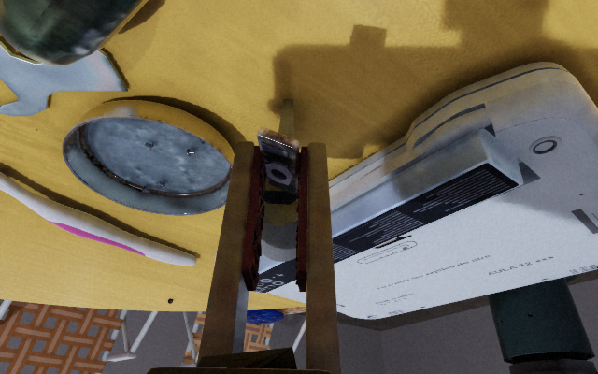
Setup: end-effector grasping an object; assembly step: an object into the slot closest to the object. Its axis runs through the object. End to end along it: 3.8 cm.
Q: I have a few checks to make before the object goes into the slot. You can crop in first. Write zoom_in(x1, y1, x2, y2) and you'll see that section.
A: zoom_in(230, 80, 380, 230)
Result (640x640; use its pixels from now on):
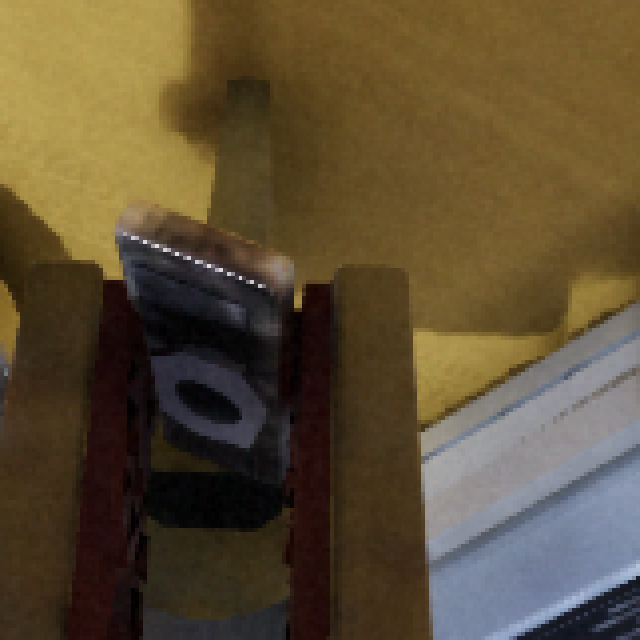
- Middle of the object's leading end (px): [227, 454]
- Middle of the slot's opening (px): [211, 500]
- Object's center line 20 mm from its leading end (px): [217, 358]
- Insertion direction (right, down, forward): [-0.01, 0.55, 0.83]
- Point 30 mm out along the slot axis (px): [197, 284]
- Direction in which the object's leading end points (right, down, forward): [0.00, 0.35, 0.94]
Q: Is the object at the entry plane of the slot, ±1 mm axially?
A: No
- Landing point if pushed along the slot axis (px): [229, 501]
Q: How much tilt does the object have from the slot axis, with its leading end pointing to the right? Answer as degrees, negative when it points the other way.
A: 1
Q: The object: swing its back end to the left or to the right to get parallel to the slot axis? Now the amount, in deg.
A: 1 deg right
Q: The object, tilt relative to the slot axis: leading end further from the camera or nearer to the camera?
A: Further
